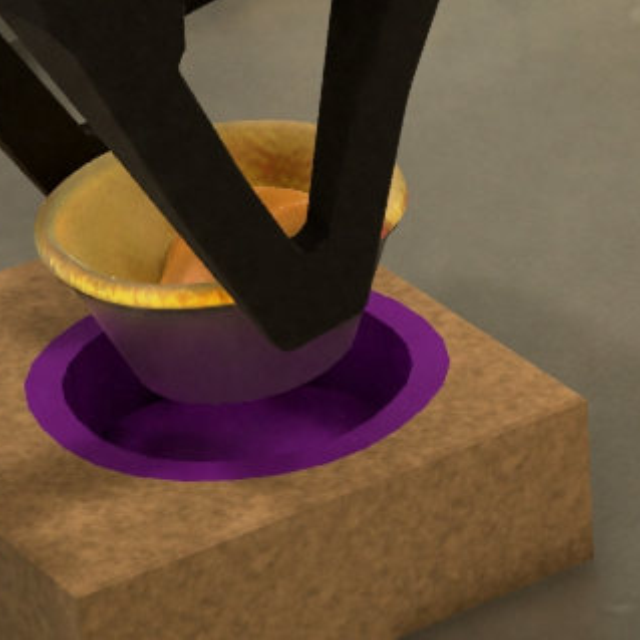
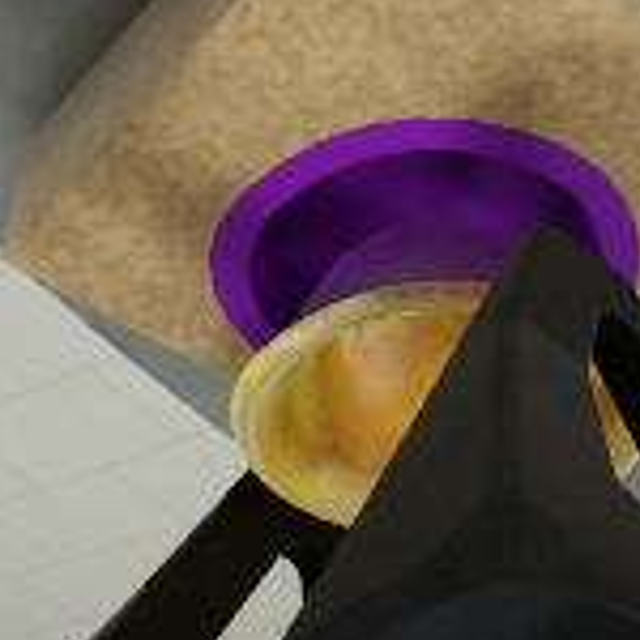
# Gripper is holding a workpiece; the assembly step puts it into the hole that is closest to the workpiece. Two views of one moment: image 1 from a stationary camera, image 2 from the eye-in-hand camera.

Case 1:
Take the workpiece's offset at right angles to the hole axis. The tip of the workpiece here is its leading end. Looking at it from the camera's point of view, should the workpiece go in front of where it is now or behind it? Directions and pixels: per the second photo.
front
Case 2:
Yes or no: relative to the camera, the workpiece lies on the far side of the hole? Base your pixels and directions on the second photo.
Yes
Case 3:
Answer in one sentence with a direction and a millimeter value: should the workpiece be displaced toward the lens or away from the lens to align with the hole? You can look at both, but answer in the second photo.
It should be displaced 1.2 mm toward the lens.
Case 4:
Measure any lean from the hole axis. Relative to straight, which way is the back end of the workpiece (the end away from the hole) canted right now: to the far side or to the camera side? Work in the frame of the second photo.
Camera side
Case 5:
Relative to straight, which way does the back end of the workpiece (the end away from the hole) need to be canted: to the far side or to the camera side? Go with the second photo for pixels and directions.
Far side
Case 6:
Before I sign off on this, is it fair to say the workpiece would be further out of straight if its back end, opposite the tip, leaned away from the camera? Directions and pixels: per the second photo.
No
